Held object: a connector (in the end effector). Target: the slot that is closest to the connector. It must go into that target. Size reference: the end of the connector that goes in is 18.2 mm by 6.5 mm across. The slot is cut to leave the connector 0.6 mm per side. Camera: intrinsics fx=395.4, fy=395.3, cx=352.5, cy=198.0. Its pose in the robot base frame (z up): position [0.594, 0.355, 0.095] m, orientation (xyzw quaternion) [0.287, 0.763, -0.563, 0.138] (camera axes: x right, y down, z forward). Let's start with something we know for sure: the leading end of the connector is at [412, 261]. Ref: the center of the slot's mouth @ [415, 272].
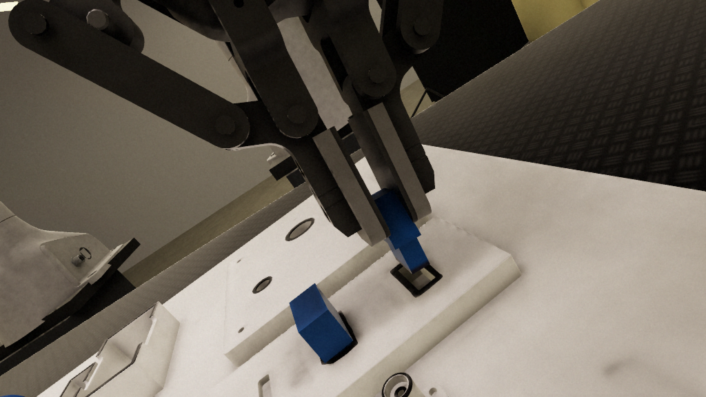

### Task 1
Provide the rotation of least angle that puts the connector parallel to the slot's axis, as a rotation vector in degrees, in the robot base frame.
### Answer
[-8, 7, 0]

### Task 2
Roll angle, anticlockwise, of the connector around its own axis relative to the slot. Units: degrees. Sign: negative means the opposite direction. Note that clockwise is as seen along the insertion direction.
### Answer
-2

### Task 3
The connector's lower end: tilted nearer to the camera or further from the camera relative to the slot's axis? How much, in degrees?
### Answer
9° nearer

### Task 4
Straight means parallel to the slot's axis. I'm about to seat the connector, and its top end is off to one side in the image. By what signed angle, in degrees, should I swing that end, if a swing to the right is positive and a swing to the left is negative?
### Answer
-6°

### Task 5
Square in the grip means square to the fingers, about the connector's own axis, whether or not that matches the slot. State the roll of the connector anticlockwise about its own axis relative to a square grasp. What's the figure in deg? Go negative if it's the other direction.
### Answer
-2

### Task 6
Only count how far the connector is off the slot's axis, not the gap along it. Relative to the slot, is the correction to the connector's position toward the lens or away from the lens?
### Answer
Away from the lens

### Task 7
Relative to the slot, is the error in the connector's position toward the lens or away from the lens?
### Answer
Toward the lens

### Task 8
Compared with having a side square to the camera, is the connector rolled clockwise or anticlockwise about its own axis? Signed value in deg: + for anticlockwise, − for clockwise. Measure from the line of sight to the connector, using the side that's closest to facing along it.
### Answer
+10

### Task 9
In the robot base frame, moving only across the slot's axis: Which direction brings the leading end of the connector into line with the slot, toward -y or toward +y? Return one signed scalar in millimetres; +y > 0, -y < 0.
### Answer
-7.3

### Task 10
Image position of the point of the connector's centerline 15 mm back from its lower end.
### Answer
[392, 223]

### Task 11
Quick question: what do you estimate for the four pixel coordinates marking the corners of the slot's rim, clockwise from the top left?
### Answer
[396, 269], [412, 257], [436, 276], [418, 290]

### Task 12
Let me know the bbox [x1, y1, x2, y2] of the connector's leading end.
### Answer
[396, 250, 430, 274]

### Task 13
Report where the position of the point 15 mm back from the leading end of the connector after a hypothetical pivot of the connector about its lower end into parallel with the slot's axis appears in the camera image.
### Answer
[389, 227]

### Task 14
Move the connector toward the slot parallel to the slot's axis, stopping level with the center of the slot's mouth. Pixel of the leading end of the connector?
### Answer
[424, 280]
